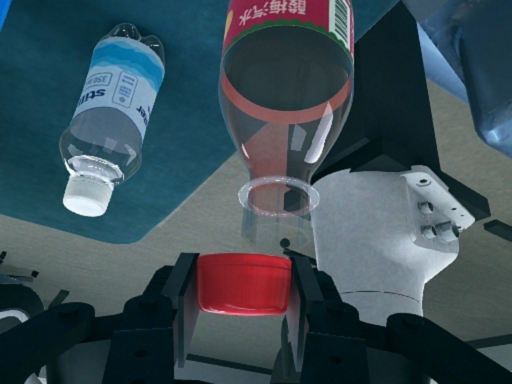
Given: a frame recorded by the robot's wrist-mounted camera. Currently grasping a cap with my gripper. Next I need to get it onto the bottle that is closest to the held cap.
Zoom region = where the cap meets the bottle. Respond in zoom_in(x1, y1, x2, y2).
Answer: zoom_in(130, 110, 370, 350)
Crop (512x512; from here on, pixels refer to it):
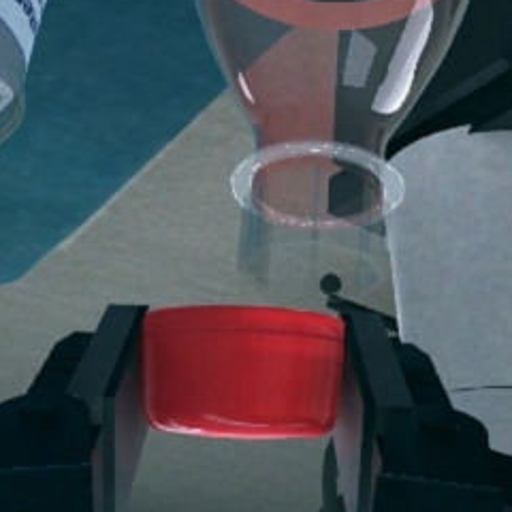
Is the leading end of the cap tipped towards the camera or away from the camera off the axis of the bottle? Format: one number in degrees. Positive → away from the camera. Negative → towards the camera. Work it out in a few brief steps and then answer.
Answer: If it were straight, the cap would be seen about 68° from end-on
It's seen about 83° from end-on
Its tail end leans 83 - 68 = 15° away from the camera, so its leading end points towards the camera
=> -15
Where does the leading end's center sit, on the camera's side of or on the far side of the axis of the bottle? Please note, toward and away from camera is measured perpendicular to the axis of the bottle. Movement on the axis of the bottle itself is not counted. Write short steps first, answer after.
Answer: Leading end at (244, 318), bottle at (312, 274)
Gap along the axis ≈ 12.7 mm
Pushed straight on, it lands at (251, 247)
Its miss has a component of 22.2 px towards the camera
Scale that way ≈ 2.55 px/mm
Offset = 22.2 / 2.55 = 8.7 mm
=> camera's side
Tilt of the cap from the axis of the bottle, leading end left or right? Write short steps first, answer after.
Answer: Leading end at (244, 318)
10 mm back along its center line: (242, 382)
If it were straight, that would be at (238, 378)
The difference has a component of 3.1 px right
At about 6.44 px/mm, that's 3.1 / 6.44 = 0.5 mm
Its tail end leans asin(0.5 / 10) = 3° that way, so its leading end points left
=> left
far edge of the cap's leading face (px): (245, 328)
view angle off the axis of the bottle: 65°
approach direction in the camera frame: [0.08, -0.86, 0.51]
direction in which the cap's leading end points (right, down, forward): [0.03, -0.96, 0.27]
